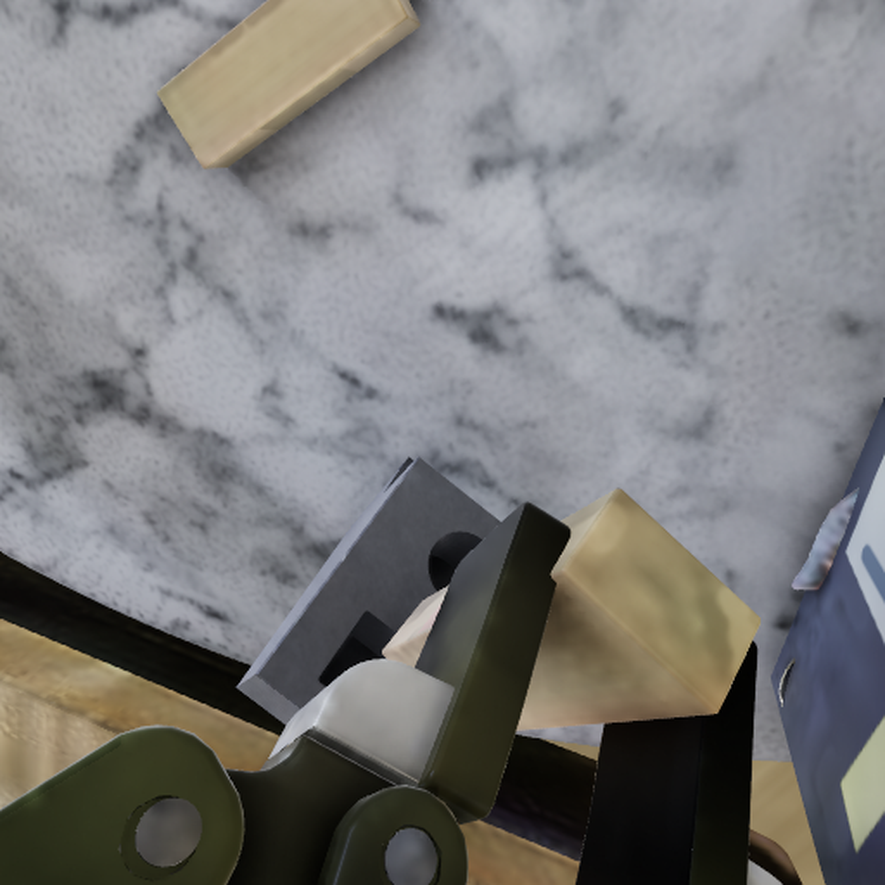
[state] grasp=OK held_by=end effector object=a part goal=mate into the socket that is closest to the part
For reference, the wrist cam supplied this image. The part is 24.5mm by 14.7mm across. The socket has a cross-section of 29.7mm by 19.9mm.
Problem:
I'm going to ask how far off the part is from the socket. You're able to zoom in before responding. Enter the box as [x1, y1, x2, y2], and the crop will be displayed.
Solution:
[260, 405, 740, 885]
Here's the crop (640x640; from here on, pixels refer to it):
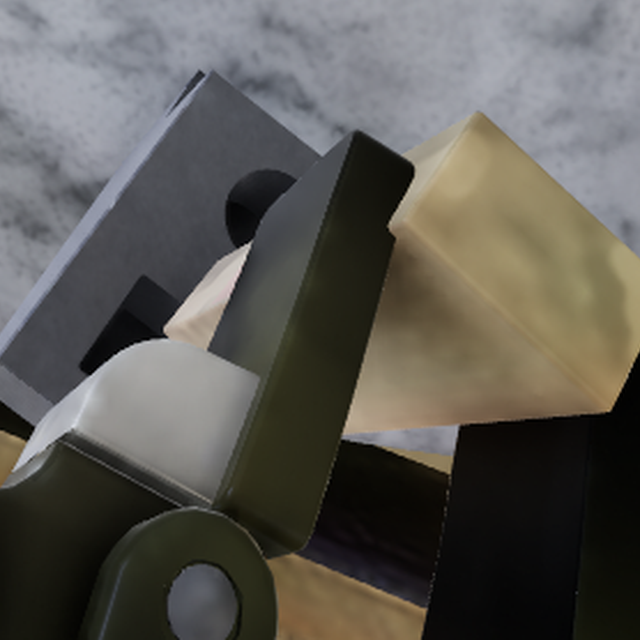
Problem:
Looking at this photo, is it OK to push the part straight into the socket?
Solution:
Not yet. Turn the part 5 degrees counterclockwise, as seen from its back end. Move the part 3 mm toward the camera. Then guide it straight in.
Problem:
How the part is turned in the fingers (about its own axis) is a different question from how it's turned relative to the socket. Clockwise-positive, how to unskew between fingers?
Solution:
-12°
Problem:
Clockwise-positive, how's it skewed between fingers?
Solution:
+12°
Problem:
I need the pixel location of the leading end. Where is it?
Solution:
[248, 348]
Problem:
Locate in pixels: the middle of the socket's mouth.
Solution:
[177, 369]
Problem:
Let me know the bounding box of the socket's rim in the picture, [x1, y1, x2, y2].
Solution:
[76, 273, 270, 470]
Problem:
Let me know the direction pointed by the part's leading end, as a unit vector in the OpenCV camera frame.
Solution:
[-0.35, 0.37, 0.86]
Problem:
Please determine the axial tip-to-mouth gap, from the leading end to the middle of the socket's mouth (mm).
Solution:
27 mm
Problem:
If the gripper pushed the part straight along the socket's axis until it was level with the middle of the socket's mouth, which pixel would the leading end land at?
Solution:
[192, 365]
